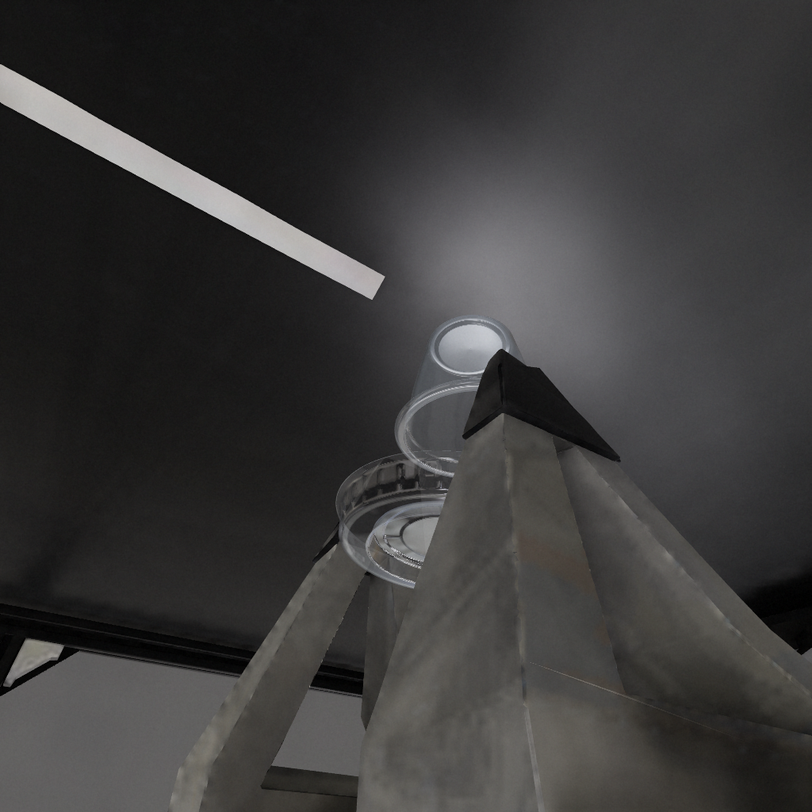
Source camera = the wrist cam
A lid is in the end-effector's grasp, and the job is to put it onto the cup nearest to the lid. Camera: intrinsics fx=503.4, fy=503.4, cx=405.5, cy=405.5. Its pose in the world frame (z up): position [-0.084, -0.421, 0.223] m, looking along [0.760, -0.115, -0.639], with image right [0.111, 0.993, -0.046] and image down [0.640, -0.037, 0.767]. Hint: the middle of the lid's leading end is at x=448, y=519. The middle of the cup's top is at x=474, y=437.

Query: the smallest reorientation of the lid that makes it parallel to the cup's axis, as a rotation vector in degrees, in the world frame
[-3, 2, 0]
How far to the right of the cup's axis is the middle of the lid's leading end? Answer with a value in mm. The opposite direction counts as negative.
-6.7
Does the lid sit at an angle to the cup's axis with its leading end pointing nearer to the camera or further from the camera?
Further
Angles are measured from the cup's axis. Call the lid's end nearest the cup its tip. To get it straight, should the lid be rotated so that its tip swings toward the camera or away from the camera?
Toward the camera
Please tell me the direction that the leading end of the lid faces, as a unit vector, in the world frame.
[0.04, 0.05, -1.00]
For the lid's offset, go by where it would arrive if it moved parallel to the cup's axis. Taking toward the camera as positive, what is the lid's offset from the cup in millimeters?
15.4 mm
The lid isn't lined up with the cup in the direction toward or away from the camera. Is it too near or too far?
Too near
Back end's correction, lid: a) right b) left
a
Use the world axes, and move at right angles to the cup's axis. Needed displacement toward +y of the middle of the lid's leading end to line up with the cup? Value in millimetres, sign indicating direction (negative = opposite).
6.6
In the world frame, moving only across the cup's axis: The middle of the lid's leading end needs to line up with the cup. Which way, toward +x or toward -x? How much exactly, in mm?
+x, 15.5 mm
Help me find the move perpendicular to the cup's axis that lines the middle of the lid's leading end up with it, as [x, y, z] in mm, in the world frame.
[15.5, 6.6, 0.0]
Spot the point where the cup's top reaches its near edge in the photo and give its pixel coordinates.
x=474, y=382
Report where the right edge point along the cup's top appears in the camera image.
x=558, y=435
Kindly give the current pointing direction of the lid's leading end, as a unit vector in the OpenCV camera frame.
[0.10, -0.74, 0.66]
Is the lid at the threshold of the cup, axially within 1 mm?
No
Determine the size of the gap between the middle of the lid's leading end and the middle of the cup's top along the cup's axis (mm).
31.9 mm
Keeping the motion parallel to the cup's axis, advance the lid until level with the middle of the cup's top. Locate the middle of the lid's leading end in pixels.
x=447, y=401
